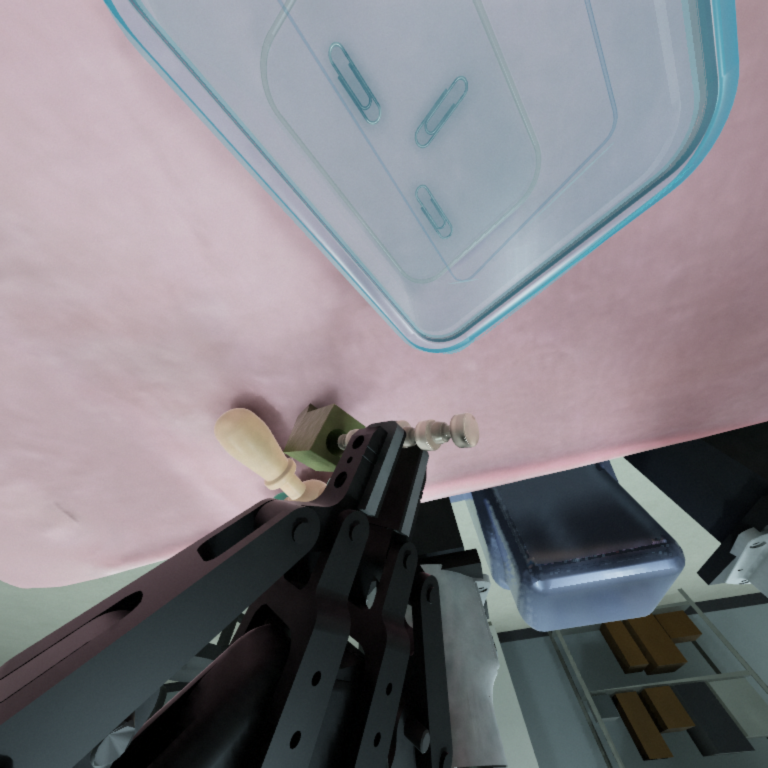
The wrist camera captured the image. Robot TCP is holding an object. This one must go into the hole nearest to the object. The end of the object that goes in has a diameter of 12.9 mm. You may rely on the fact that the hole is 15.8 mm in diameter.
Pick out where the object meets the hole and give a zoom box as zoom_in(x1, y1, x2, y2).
zoom_in(290, 400, 390, 500)
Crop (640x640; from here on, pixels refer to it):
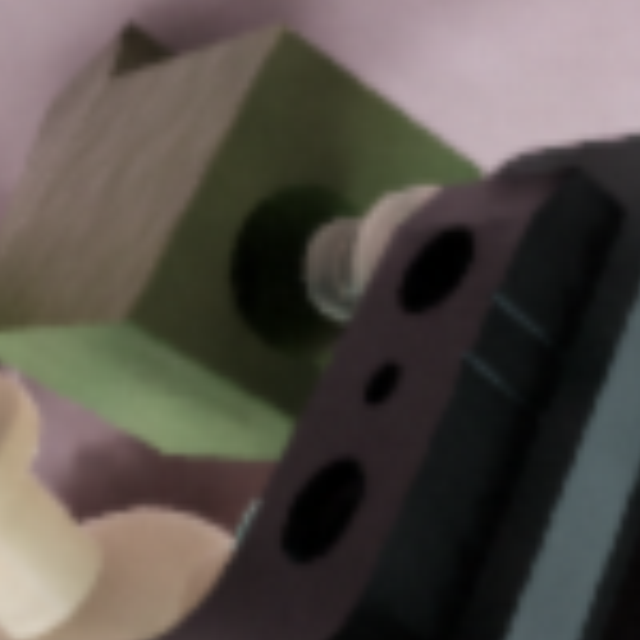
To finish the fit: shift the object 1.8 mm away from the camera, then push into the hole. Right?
No. That move goes the wrong way. Tilt the object's rear end 3° toward the camera, pivoting on its leading end. Move the object 1.8 mm toward the camera. Then push it straight in.
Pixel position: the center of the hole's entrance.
(307, 269)
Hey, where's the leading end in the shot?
(338, 270)
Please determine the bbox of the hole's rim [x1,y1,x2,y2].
[231, 184, 378, 356]
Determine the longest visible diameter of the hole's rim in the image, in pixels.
173 px
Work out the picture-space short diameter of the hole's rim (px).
146 px
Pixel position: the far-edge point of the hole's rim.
(378, 261)
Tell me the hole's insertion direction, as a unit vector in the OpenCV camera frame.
[-0.66, 0.23, 0.72]
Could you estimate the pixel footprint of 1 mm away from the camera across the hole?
9.4
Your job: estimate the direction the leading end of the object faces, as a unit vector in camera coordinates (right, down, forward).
[-0.70, 0.21, 0.68]
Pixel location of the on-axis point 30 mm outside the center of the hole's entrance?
(505, 247)
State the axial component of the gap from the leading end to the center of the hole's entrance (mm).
2.5 mm
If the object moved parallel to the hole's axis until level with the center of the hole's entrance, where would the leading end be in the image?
(323, 272)
